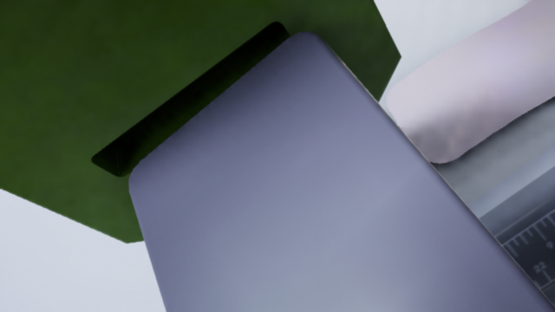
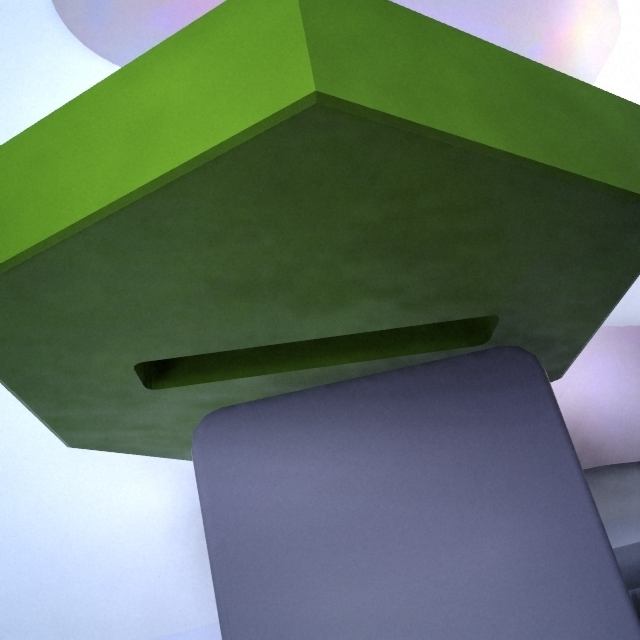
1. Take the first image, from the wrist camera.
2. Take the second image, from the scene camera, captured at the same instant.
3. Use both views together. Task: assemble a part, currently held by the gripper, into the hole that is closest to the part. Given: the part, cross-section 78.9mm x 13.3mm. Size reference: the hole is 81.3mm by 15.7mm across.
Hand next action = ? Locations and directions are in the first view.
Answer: Swing the part's back end 6° left, pivoting on its leading end. Shift the part 9 mm left and 1 mm to the far side. Then push it straight in.
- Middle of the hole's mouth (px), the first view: [192, 105]
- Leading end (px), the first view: [220, 108]
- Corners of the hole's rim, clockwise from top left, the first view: [87, 160], [277, 18], [300, 49], [120, 179]
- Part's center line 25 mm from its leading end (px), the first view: [249, 161]
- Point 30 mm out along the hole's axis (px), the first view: [212, 169]
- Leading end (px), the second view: [361, 382]
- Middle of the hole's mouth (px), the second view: [319, 353]
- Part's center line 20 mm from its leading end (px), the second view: [384, 468]
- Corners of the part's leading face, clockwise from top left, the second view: [200, 409], [520, 338], [506, 358], [208, 424]
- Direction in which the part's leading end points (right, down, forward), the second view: [-0.23, -0.90, 0.38]
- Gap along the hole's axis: 7 mm
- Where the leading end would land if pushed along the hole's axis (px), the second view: [356, 352]
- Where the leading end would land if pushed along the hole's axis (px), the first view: [215, 95]
